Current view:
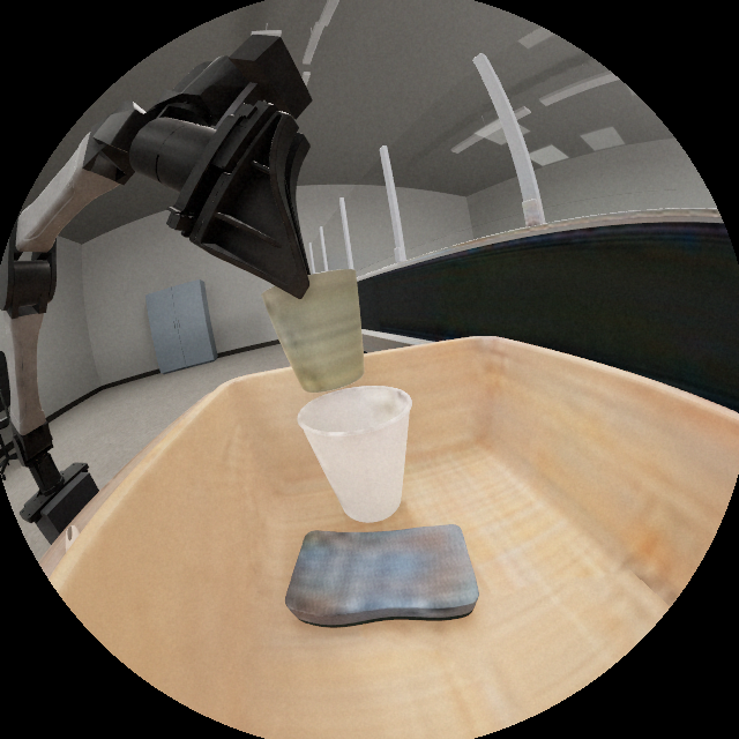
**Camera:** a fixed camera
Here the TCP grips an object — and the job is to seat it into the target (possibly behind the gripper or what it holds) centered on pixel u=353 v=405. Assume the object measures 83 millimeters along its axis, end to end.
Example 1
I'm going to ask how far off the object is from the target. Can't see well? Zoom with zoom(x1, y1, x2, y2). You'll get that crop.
zoom(260, 210, 530, 480)
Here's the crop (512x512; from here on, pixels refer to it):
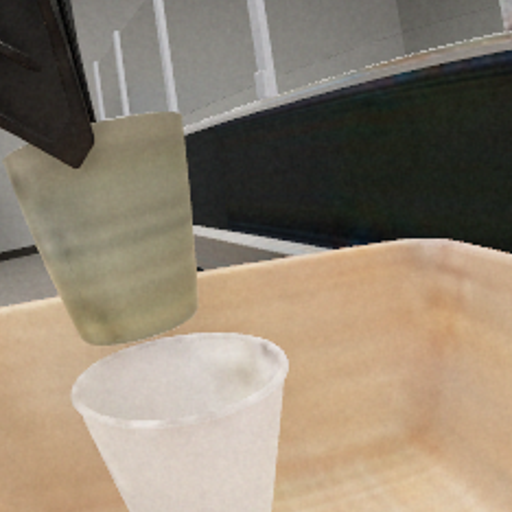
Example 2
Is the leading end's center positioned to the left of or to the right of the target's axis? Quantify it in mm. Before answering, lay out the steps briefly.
Leading end at (140,324), target at (178,369)
Gap along the axis ≈ 14.4 mm
Pushed straight in, it lands at (145,354)
Its miss has a component of 29.1 px to the left
Scale that way ≈ 2.36 px/mm
Offset = 29.1 / 2.36 = 12.3 mm
So: 12.3 mm left
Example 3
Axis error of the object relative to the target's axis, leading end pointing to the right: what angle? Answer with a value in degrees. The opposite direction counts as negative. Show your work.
Leading end at (140,324)
50 mm back along its center line: (110,212)
If it were straight, that would be at (120,210)
The difference has a component of 10.5 px to the left
At about 2.39 px/mm, that's 10.5 / 2.39 = 4.4 mm
Its rear end leans asin(4.4 / 50) = 5° that way, so its leading end points to the right
So: 5
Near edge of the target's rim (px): (190,416)
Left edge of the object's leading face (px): (82,339)
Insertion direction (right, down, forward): [0.13, 0.96, 0.26]
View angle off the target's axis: 68°
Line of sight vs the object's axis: 75°
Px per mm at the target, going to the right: 2.5
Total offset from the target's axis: 26.6 mm
